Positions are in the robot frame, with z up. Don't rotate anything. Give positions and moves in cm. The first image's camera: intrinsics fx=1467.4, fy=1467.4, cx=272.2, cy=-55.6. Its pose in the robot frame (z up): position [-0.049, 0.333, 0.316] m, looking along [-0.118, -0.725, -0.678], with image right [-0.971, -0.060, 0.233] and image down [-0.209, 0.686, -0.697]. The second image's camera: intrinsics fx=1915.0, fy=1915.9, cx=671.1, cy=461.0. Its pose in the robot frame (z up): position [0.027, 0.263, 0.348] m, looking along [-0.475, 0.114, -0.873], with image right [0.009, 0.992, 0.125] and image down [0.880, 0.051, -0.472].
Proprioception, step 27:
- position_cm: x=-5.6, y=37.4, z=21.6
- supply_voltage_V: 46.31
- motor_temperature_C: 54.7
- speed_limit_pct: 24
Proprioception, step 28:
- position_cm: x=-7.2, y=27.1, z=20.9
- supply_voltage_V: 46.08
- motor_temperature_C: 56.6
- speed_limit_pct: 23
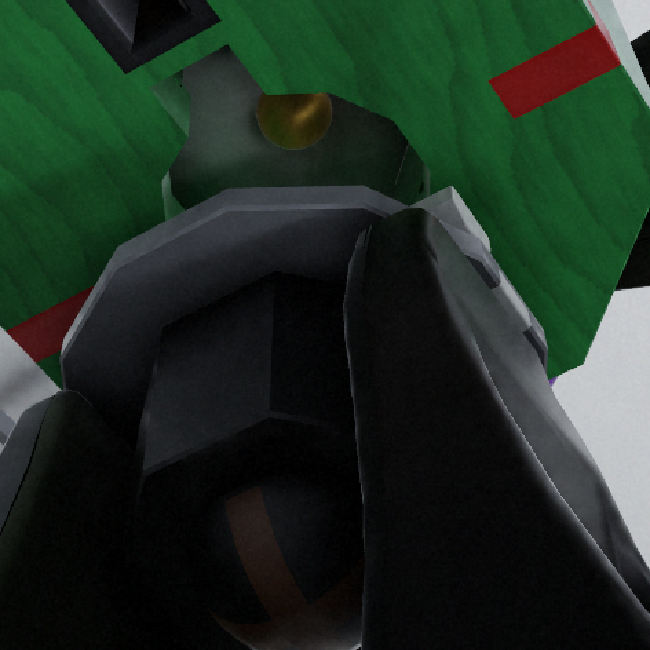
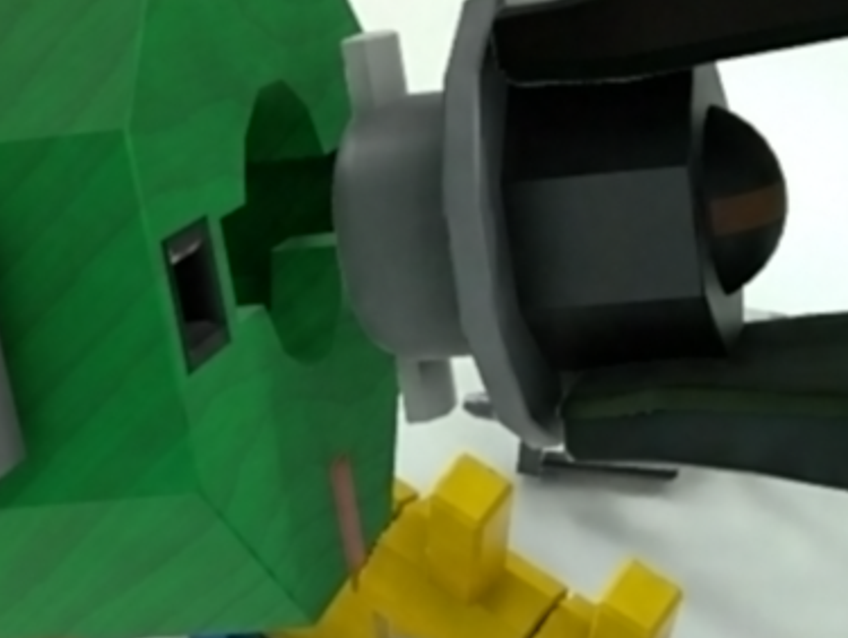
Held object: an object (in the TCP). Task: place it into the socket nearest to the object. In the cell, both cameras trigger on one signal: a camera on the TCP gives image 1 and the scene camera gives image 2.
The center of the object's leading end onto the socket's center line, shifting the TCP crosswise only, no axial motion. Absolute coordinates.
x=-7.0, y=27.0, z=21.4
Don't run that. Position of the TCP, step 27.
x=-5.6, y=37.4, z=21.6
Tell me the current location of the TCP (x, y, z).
x=-7.2, y=27.1, z=20.9
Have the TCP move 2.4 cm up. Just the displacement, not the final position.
x=0.0, y=0.0, z=2.4
